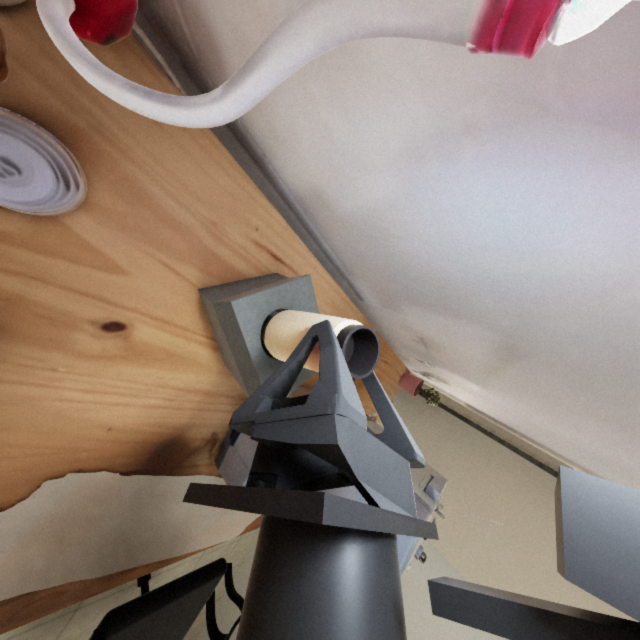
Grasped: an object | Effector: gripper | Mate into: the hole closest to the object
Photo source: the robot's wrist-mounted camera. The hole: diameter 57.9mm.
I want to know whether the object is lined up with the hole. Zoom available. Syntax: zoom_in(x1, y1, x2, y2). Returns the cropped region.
zoom_in(170, 190, 420, 440)
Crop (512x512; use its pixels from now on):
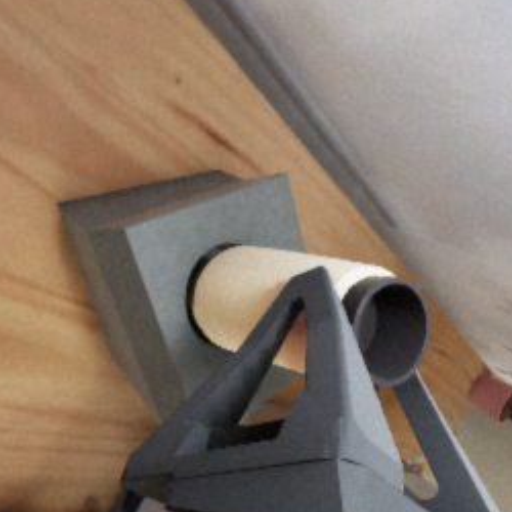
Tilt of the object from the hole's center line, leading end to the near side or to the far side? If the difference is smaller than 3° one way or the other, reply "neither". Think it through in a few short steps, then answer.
If it were straight, the object would be seen about 40° from end-on
It's seen about 26° from end-on
Its rear end leans 40 - 26 = 14° to the near side, so its leading end points to the far side
=> Far side
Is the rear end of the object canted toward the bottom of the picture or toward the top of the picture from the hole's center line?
Down
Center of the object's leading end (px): (239, 296)
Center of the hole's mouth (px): (231, 295)
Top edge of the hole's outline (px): (237, 243)
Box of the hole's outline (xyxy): [185, 243, 269, 348]
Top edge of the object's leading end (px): (246, 248)
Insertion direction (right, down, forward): [-0.75, -0.03, 0.66]
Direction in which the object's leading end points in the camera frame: [-0.57, -0.04, 0.82]
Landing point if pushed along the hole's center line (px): (228, 295)
